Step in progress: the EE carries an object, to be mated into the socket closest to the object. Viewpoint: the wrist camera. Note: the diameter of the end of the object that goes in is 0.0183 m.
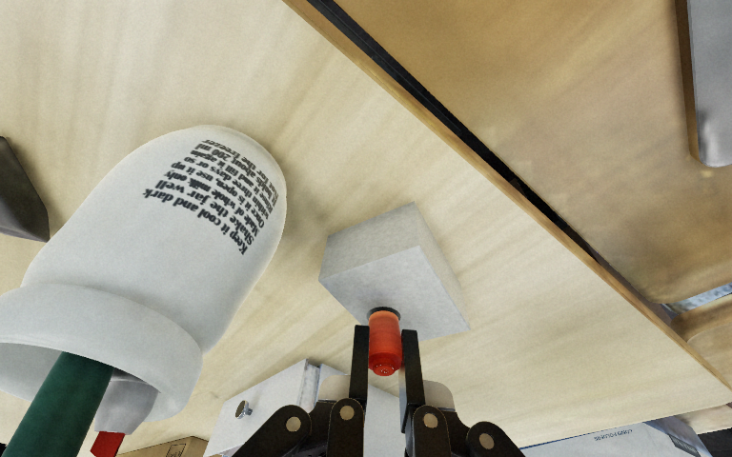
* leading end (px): (383, 319)
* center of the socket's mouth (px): (383, 316)
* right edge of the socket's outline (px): (400, 317)
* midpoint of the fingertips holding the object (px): (383, 343)
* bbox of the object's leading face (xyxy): [368, 310, 398, 328]
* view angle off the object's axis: 53°
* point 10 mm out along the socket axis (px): (383, 333)
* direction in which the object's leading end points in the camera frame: [0.04, -0.60, 0.80]
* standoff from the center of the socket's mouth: 5.6 mm
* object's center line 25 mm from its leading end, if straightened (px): (382, 366)
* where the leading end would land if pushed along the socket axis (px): (383, 310)
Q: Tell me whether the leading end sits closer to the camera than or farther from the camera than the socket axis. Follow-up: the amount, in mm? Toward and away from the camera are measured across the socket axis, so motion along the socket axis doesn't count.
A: closer, 5.9 mm
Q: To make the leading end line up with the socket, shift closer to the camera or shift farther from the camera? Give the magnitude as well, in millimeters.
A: farther, 5.9 mm
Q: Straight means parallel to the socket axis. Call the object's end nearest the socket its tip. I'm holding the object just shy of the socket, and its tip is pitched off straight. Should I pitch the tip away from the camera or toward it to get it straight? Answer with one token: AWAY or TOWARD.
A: TOWARD
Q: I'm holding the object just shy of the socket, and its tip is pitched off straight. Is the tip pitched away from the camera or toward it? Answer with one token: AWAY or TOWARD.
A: AWAY
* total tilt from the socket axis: 4°
